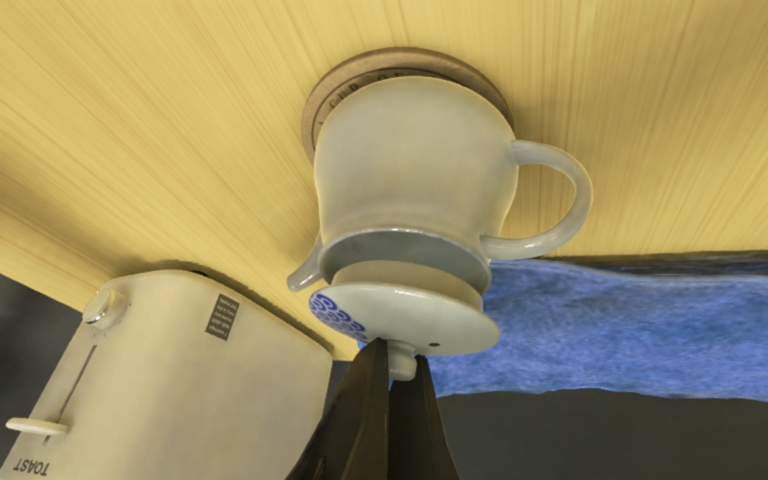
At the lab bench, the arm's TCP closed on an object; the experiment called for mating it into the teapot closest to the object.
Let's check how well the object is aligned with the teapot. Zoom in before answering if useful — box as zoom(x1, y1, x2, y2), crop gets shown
zoom(230, 110, 560, 440)
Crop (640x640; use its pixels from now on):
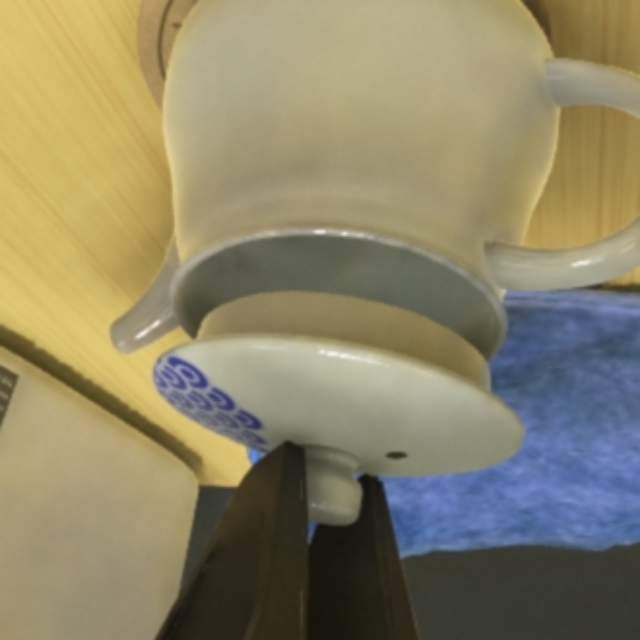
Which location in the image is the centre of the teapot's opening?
(334, 327)
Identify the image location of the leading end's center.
(342, 355)
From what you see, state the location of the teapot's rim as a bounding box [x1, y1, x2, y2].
[179, 237, 494, 391]
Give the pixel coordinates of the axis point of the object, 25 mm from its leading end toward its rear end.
(318, 497)
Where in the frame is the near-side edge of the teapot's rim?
(343, 238)
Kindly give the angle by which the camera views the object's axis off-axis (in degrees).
69°
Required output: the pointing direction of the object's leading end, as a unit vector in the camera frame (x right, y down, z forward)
[0.18, -0.86, 0.48]
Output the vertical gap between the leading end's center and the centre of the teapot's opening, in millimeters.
6.6 mm
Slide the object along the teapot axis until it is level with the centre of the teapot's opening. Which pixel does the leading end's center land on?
(346, 323)
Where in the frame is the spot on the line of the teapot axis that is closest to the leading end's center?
(331, 359)
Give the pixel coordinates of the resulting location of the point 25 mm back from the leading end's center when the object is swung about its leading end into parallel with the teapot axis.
(328, 496)
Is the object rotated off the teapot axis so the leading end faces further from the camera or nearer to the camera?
Nearer
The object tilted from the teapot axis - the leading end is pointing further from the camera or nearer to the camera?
Nearer
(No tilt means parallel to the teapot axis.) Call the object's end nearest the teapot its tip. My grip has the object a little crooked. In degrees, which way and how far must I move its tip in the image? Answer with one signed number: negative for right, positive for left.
3°
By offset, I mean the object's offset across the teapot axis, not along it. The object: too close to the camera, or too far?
Too close
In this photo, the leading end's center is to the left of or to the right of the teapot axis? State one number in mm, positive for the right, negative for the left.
2.0
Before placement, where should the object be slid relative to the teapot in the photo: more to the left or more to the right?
It should be slid more to the left.
